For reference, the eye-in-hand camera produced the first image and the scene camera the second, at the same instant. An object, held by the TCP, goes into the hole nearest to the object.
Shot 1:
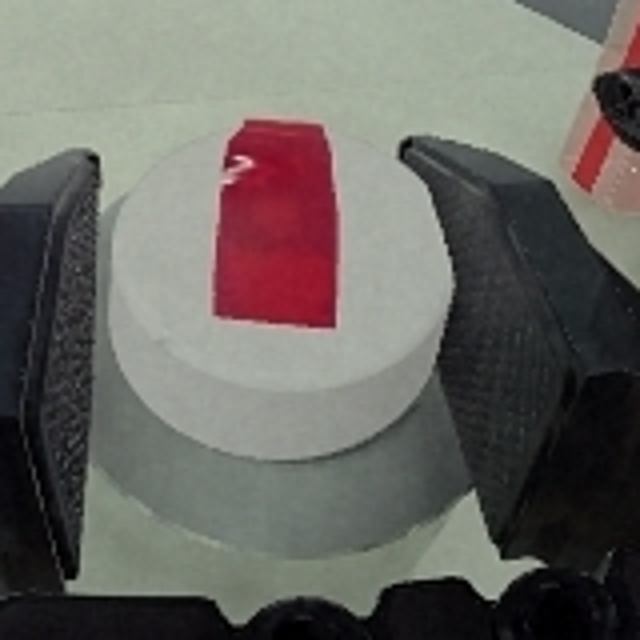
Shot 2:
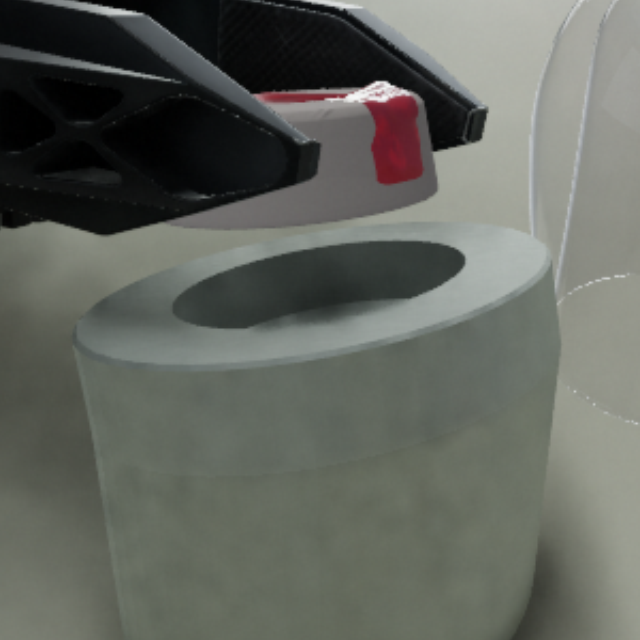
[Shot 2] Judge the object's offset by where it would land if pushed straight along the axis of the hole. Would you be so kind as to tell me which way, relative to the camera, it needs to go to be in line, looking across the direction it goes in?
Toward the camera
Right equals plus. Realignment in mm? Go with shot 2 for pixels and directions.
1.4 mm
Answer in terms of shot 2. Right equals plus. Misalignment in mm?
-1.4 mm
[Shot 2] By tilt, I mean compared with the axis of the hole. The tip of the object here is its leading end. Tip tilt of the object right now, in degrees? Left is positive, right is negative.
+3°
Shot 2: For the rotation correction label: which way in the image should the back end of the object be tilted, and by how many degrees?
Left, 3°
